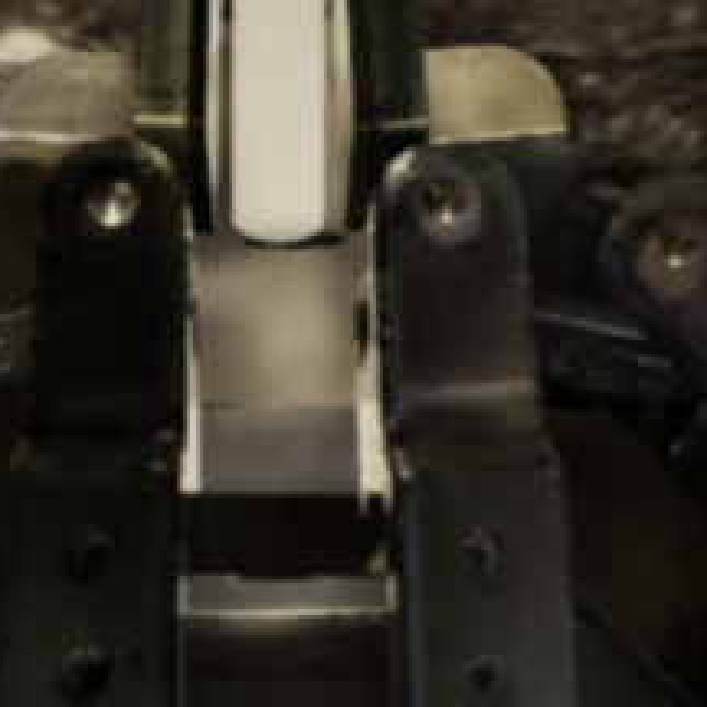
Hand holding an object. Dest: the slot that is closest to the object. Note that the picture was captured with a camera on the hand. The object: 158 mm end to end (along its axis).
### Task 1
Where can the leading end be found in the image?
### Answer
(278, 238)
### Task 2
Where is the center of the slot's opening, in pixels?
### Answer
(294, 241)
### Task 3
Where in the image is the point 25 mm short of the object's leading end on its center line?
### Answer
(274, 166)
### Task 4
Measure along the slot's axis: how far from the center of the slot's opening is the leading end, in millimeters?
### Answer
1 mm
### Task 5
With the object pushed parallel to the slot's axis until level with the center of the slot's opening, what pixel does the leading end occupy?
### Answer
(279, 241)
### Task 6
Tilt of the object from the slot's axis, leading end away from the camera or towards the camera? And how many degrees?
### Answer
9° away
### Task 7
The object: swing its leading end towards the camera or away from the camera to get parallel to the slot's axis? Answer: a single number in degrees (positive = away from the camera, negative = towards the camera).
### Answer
-9
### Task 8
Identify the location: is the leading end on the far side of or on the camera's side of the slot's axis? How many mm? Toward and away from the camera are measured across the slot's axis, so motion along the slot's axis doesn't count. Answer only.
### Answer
0 mm
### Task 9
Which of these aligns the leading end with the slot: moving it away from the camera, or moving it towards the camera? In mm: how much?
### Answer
0 mm
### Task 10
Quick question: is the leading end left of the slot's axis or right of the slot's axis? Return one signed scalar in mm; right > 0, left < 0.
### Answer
-2
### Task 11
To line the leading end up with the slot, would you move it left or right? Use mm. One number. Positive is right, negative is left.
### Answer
2
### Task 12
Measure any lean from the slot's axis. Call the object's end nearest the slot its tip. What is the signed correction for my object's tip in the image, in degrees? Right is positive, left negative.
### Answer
2°
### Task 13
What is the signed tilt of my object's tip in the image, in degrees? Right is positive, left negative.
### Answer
-2°
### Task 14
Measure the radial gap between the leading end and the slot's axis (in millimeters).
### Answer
2
